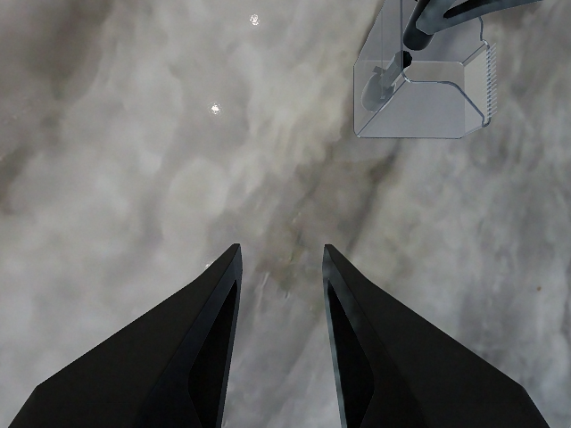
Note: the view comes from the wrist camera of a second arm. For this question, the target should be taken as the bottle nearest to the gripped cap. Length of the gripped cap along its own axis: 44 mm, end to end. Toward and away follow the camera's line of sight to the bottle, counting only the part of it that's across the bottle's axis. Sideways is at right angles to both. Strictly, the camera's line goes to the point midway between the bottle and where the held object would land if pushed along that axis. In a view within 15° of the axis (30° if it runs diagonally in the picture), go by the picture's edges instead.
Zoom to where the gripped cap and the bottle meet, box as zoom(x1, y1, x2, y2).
zoom(370, 10, 470, 110)
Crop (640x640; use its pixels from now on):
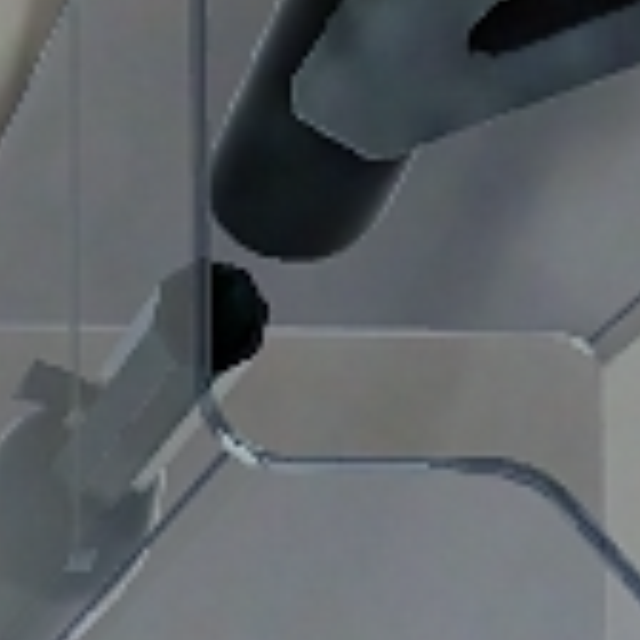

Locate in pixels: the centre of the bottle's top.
x=211, y=316

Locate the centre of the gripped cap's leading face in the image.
x=296, y=184

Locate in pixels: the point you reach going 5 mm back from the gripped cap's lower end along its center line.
x=313, y=148

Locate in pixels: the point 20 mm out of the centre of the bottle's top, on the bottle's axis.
x=284, y=219

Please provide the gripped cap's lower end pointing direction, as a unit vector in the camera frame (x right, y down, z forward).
[0.08, 0.18, 0.98]

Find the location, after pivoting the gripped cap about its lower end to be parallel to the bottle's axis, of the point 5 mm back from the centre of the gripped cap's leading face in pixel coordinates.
x=318, y=154

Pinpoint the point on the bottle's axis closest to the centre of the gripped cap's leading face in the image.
x=335, y=150

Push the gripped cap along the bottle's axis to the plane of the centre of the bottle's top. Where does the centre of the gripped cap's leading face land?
x=176, y=345

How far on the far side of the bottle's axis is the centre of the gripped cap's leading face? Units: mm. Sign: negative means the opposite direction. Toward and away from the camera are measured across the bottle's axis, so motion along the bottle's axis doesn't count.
-6

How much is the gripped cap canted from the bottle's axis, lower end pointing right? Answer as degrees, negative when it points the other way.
10

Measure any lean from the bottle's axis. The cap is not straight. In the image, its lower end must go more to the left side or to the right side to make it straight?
left

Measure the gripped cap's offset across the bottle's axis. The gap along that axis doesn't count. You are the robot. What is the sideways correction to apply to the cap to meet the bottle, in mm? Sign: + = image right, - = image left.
+1 mm

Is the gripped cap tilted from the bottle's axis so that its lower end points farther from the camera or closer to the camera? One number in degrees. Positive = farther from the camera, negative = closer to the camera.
-4
